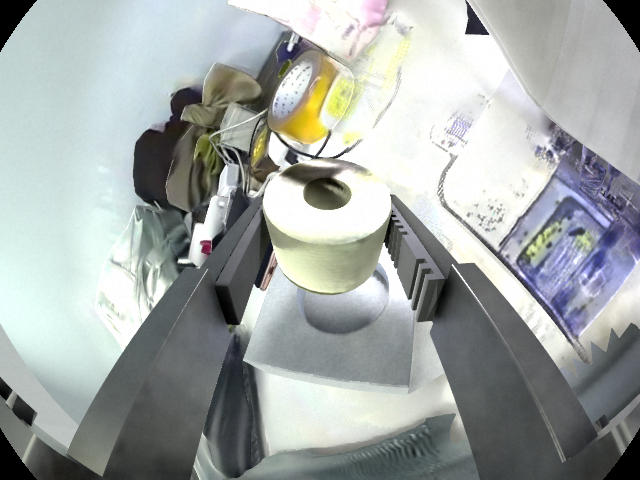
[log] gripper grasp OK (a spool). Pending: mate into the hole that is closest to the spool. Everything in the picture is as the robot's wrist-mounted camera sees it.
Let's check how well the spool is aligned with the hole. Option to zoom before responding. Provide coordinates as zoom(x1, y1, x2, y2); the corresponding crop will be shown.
zoom(210, 120, 470, 380)
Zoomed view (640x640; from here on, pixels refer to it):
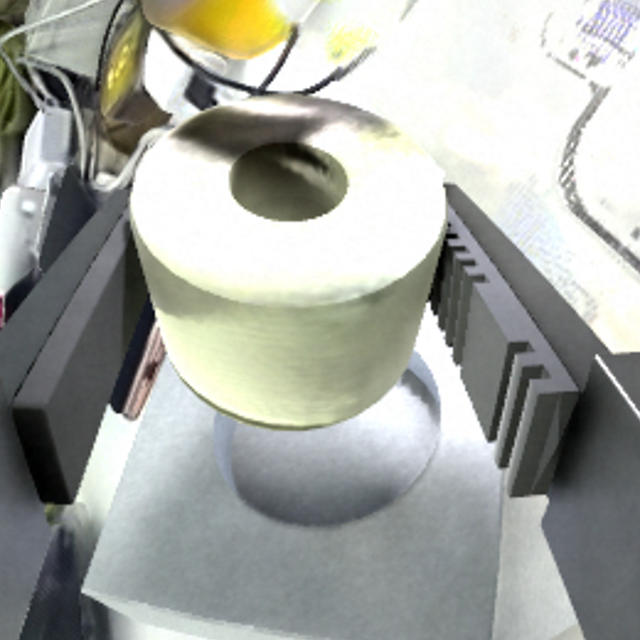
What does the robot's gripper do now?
Swing the spool's rear end 13° to the left and 8° further from the camera, pivoting on its leading end. Shift the spool 2.6 mm nearer to the camera. Then push it straight in.
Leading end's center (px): (289, 318)
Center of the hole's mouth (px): (323, 415)
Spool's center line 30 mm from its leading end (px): (289, 179)
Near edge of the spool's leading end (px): (332, 429)
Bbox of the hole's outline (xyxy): [213, 322, 441, 527]
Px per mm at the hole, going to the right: 5.1
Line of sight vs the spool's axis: 37°
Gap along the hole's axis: 26.8 mm
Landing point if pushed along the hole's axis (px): (324, 402)
